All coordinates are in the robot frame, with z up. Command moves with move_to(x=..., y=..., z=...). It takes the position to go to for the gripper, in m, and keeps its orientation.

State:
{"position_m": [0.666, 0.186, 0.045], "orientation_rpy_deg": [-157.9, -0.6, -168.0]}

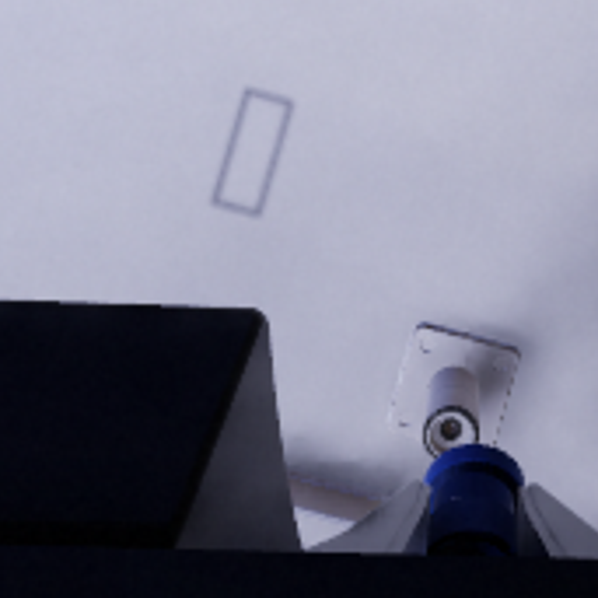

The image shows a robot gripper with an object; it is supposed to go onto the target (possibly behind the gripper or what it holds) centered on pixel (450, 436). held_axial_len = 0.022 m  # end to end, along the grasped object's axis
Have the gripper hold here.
move_to(x=0.666, y=0.186, z=0.045)
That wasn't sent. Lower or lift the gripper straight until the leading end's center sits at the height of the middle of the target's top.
move_to(x=0.666, y=0.186, z=0.032)
